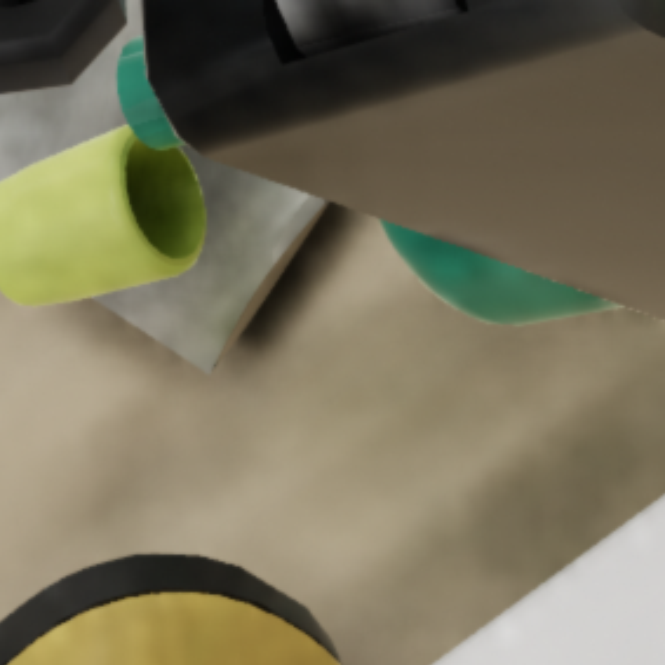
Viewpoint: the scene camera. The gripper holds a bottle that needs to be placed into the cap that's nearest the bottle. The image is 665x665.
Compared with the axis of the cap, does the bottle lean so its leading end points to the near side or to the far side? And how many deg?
far side, 1.6°
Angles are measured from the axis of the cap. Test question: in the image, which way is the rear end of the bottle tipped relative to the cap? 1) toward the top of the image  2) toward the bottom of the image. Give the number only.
2
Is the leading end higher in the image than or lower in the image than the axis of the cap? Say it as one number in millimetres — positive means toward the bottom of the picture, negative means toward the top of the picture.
-8
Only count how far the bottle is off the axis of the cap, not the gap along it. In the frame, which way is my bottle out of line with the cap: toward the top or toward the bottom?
top
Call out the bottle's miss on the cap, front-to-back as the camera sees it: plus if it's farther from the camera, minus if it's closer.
-1 mm
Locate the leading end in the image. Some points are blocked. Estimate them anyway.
(151, 93)
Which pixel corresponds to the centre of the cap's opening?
(164, 196)
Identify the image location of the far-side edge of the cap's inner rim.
(197, 184)
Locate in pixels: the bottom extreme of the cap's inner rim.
(184, 258)
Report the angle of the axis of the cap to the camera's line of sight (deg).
57.0°
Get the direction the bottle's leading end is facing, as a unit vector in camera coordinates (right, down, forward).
[-0.75, 0.14, 0.64]
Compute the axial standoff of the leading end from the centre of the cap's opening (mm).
2 mm
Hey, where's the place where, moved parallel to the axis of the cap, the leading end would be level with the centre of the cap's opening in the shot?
(126, 101)
